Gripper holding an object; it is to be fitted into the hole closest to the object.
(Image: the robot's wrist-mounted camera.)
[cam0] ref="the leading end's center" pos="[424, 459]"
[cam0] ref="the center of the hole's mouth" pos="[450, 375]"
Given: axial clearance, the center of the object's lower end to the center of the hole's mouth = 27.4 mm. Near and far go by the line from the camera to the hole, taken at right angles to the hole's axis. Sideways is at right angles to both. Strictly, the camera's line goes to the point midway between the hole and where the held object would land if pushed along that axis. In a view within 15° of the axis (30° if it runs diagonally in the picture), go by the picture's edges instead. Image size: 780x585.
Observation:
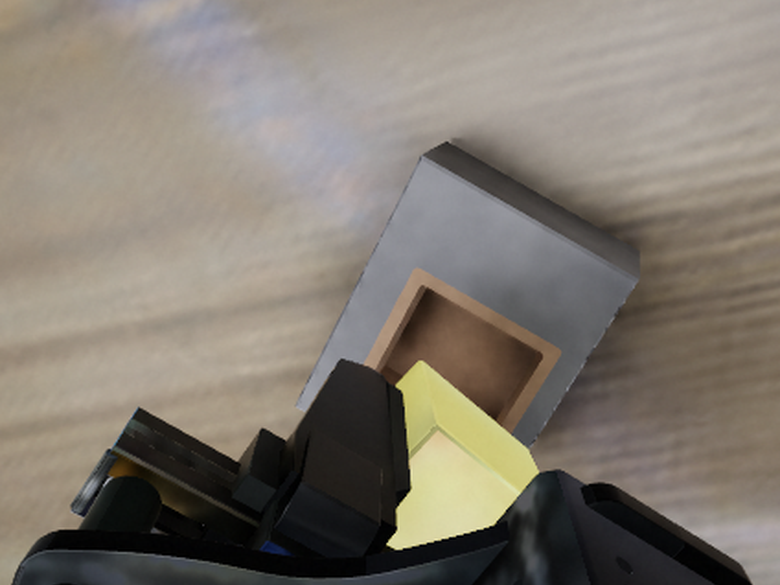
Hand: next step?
Swing the object's rear end 16 degrees left and 11 degrees to the far side, pivoting on its leading end. Turn it 15 degrees counterclockwise, as seen from its rear end. Move the object 3.4 mm left and 5.1 mm to the near side. Then guide it straight in.
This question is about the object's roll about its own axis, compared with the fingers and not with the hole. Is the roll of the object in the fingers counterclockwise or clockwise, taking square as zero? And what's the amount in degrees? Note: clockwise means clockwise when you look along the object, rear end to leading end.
8 degrees clockwise
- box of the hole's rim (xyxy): [361, 283, 544, 462]
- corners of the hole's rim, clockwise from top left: [421, 283], [544, 354], [478, 462], [361, 394]
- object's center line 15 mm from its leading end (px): [432, 496]
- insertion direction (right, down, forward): [0.20, -0.30, 0.93]
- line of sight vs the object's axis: 25 degrees
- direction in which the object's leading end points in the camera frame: [-0.12, -0.26, 0.96]
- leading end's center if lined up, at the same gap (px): [420, 429]
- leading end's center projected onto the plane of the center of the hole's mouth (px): [454, 401]
